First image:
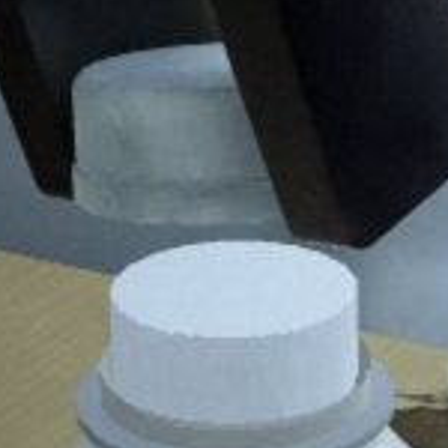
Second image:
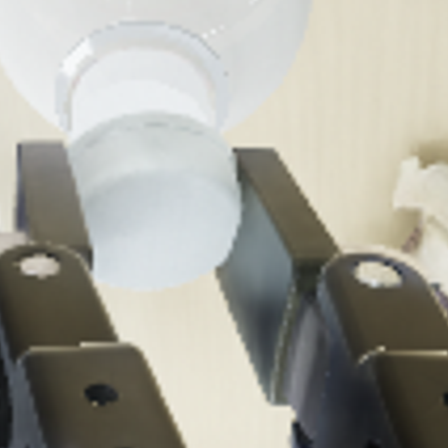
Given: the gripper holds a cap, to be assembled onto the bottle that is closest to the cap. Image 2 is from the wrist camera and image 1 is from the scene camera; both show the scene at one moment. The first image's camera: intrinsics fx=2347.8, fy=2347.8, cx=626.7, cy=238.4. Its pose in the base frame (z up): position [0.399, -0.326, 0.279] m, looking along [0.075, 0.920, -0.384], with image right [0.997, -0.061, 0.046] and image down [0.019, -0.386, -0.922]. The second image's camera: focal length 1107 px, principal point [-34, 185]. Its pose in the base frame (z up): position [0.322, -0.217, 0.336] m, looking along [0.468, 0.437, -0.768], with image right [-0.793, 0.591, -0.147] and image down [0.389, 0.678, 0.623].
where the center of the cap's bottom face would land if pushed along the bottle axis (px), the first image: [236, 278]
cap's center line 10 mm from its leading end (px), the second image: [151, 226]
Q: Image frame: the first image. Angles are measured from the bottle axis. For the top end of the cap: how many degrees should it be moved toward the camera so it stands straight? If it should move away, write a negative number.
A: +9°
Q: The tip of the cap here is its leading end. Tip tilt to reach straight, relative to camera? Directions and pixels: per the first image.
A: 9° away from the camera.
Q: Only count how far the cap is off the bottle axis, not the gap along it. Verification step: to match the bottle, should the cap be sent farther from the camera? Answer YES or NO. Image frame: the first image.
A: NO
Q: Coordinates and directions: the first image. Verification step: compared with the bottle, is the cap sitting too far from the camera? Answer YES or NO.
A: YES
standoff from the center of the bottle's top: 8.7 mm
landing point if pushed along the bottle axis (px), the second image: [145, 145]
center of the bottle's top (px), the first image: [235, 285]
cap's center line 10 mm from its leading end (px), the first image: [227, 80]
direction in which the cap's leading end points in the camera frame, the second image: [0.01, -0.70, 0.72]
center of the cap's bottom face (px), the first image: [234, 189]
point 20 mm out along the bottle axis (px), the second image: [135, 219]
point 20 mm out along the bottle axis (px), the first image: [231, 77]
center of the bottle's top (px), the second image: [138, 138]
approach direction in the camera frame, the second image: [0.15, -0.62, 0.77]
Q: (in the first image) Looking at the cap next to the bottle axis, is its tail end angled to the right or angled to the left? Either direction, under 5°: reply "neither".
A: neither
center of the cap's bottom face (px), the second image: [143, 179]
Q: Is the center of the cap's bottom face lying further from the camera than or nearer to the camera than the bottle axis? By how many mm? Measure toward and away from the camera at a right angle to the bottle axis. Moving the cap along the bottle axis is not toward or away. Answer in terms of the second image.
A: further, 1.4 mm
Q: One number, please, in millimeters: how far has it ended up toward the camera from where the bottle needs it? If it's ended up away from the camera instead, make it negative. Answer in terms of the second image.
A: -1.4 mm
